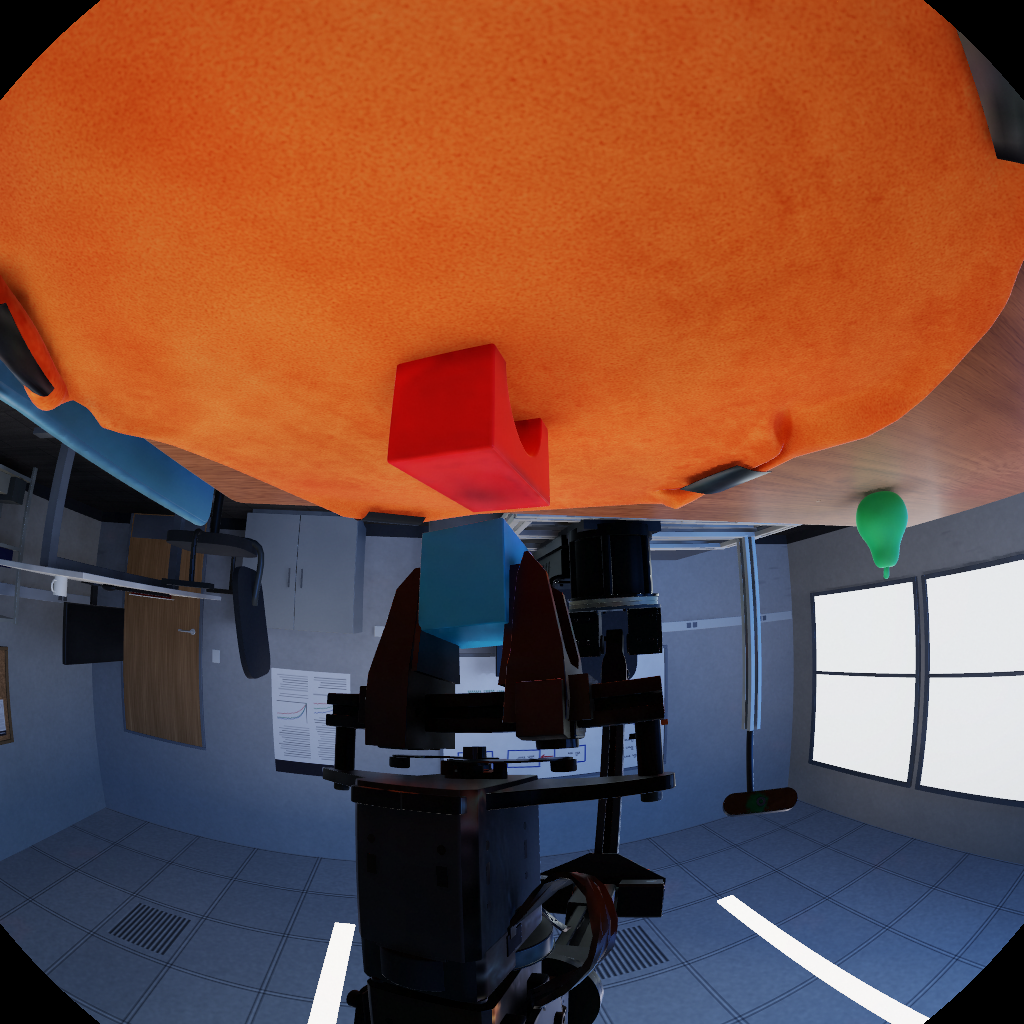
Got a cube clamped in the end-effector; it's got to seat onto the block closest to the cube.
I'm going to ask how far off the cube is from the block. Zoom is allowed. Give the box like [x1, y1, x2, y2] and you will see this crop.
[320, 400, 590, 670]
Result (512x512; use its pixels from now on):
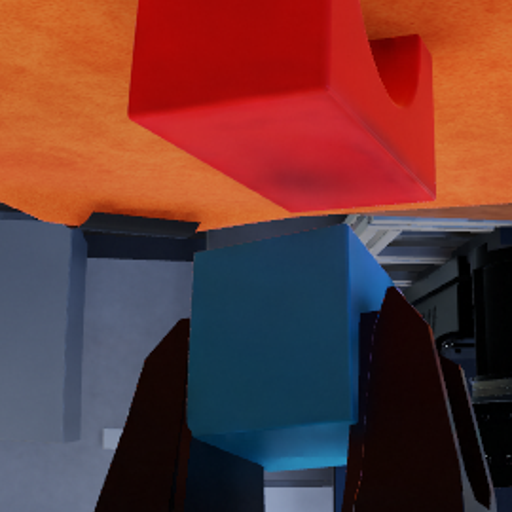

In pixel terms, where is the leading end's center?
(302, 273)

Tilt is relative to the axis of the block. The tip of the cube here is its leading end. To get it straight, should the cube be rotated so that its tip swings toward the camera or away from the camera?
Toward the camera

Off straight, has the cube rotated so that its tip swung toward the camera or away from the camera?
Away from the camera

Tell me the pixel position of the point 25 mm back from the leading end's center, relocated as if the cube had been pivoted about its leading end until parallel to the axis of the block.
(302, 426)

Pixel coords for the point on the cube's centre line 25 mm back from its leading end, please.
(303, 422)

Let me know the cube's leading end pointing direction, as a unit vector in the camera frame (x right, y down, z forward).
[-0.03, -0.89, 0.46]

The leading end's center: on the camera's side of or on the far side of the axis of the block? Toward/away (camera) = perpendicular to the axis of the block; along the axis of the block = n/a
Far side

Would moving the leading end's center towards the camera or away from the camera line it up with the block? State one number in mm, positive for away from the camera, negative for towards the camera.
-11

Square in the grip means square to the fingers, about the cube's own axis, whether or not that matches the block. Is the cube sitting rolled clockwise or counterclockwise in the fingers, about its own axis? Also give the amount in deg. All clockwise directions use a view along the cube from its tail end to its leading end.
Clockwise, 1°

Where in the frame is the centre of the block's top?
(304, 166)

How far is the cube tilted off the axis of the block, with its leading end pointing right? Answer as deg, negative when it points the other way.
-1

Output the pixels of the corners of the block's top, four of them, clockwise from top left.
(123, 119), (328, 90), (437, 202), (289, 214)

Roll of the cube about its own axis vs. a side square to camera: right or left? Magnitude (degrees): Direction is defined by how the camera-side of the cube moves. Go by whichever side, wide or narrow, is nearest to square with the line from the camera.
Left, 22°

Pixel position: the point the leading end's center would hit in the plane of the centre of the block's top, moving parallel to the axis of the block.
(303, 185)
